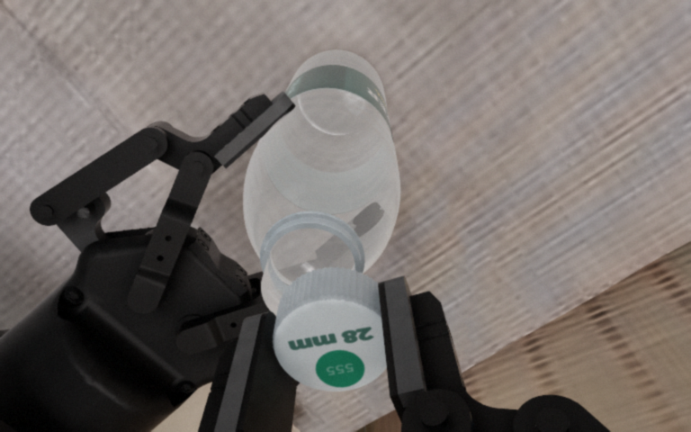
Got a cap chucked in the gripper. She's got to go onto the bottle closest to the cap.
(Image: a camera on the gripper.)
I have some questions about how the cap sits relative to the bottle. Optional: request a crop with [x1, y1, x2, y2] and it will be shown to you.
[230, 162, 500, 432]
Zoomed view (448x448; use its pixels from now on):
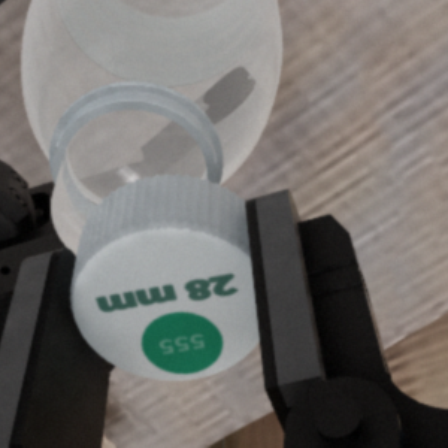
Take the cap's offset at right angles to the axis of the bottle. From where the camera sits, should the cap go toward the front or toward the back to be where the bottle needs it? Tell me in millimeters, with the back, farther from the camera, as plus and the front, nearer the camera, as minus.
-2.9 mm
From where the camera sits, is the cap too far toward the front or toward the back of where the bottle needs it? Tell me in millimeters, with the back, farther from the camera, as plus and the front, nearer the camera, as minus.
+2.9 mm
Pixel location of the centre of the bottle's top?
(128, 213)
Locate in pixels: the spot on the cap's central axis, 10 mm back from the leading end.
(171, 294)
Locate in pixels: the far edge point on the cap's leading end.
(164, 326)
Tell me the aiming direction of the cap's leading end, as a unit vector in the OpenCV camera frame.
[0.02, -0.44, 0.90]
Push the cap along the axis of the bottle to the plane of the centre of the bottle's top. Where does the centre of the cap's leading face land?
(175, 233)
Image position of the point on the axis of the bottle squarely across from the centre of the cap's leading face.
(125, 233)
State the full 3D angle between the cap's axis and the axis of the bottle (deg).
1°
